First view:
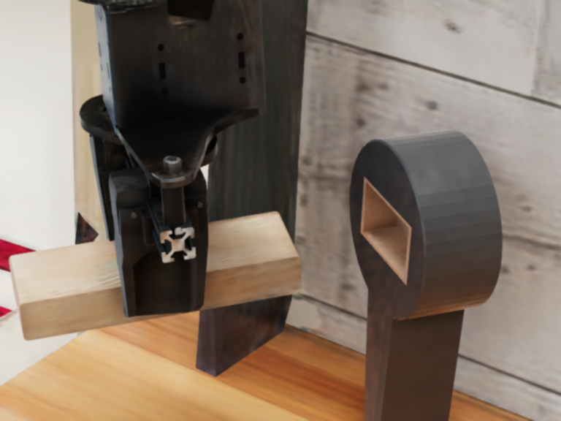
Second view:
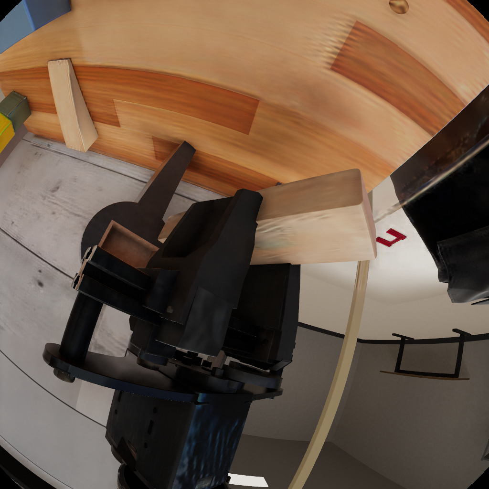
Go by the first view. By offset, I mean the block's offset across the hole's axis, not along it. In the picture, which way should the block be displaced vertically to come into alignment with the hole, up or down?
Up
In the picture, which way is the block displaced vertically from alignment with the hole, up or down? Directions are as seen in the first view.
Down
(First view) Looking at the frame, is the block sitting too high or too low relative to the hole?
Too low
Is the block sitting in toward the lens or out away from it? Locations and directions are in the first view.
out
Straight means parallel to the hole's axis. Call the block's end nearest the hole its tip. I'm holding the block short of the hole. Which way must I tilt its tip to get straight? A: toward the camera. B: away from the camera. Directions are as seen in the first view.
B
